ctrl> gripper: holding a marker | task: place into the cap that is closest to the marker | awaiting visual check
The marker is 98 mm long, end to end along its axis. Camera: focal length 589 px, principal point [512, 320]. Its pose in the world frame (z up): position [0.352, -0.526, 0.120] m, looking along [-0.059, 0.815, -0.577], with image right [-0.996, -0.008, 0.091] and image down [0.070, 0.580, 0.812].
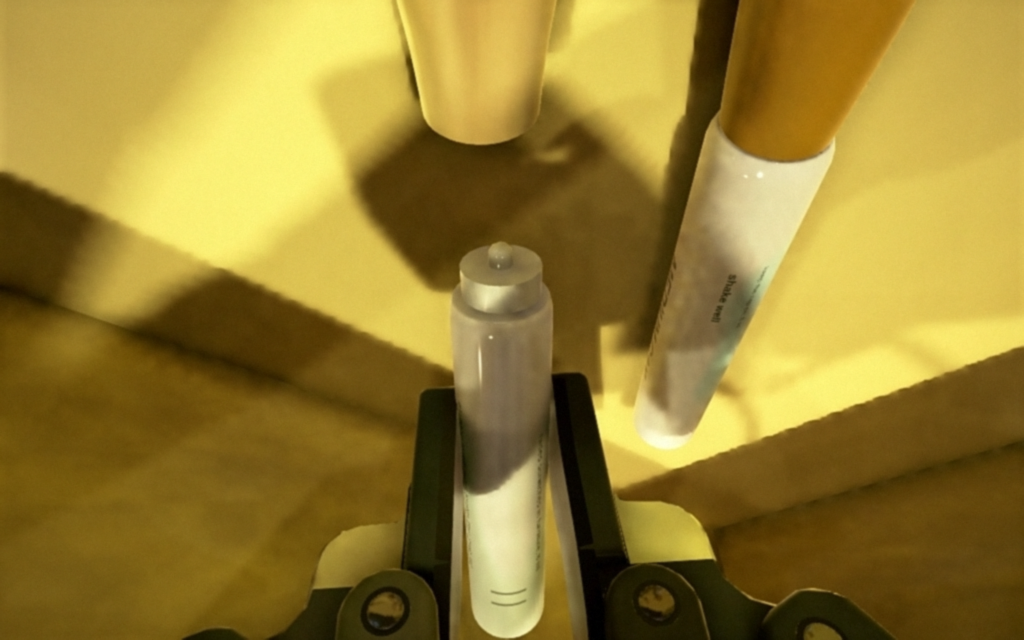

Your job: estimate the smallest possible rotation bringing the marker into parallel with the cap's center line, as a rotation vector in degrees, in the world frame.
[-19, 0, 1]

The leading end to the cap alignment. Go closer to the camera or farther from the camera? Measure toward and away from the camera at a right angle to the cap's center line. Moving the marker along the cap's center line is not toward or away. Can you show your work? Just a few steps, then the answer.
Leading end at [500, 243], cap at [481, 108]
Gap along the axis ≈ 18.8 mm
Pushed straight in, it lands at [499, 135]
Its miss has a component of 27.6 px closer to the camera
Scale that way ≈ 5.08 px/mm
Offset = 27.6 / 5.08 = 5.4 mm
Answer: Farther

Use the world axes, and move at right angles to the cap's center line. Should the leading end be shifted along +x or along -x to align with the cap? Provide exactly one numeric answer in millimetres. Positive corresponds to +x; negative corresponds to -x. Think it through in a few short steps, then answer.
Move right ≈ -2.1 mm, along [-1.00, 0.00, 0.05]
Move farther from the camera ≈ 5.4 mm, along [-0.05, 0.00, -1.00]
x: -2.1 × -1.0 + 5.4 × -0.05 = 1.8 mm
Answer: 1.8

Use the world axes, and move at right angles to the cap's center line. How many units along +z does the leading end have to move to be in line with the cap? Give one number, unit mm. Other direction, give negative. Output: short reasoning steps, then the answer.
Move right ≈ -2.1 mm, along [-1.00, 0.00, 0.05]
Move farther from the camera ≈ 5.4 mm, along [-0.05, 0.00, -1.00]
z: -2.1 × 0.05 + 5.4 × -1.0 = -5.5 mm
Answer: -5.5

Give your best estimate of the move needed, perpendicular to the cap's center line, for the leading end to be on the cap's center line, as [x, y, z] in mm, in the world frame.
[1.8, 0.0, -5.5]

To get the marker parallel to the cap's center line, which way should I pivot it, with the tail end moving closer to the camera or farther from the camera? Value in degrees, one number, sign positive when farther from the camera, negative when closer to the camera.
19

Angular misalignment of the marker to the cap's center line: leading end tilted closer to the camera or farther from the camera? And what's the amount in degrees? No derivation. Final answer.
Farther, 19 degrees

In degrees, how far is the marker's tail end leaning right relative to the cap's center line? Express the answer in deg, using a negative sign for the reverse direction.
0

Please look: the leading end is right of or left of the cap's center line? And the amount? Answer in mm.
Right, 2.1 mm

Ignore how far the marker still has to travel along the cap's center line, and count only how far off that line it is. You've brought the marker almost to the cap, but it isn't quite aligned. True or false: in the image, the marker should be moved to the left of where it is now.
True

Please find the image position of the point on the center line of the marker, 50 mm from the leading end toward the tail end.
[505, 470]

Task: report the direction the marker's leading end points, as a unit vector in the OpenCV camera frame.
[-0.01, -0.81, -0.58]
